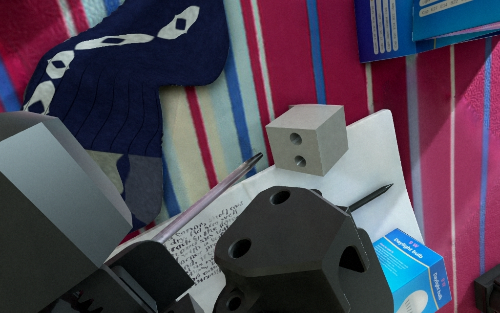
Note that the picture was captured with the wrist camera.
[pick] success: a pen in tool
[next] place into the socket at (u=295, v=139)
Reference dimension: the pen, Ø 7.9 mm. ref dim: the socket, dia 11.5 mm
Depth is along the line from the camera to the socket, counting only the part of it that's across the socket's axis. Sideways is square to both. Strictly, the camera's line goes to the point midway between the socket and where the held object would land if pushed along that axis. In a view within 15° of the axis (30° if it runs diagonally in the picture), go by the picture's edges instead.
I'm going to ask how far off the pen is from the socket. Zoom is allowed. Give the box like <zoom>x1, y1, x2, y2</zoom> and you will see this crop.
<zoom>220, 100, 320, 200</zoom>
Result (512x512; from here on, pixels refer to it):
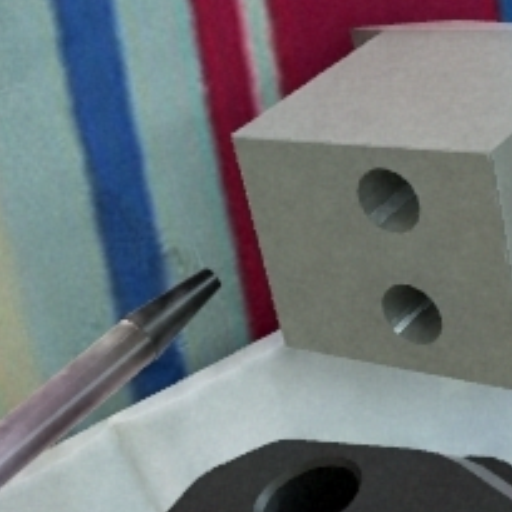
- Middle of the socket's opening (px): [388, 201]
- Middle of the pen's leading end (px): [215, 274]
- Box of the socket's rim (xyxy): [357, 167, 419, 233]
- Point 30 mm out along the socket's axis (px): [276, 292]
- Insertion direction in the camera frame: [0.64, -0.48, 0.59]
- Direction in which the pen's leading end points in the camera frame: [0.70, -0.57, 0.42]
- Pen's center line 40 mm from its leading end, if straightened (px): [35, 414]
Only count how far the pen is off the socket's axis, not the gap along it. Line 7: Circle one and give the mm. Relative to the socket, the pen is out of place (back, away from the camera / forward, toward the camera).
Back, away from the camera, 12.1 mm
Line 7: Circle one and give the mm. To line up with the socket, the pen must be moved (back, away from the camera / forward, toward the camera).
Forward, toward the camera, 12.1 mm
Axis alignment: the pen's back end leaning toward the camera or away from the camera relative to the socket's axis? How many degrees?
Away, 11.3°
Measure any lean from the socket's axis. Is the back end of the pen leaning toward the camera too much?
No
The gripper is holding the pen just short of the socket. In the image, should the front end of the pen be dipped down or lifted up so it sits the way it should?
down
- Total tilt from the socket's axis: 11.4°
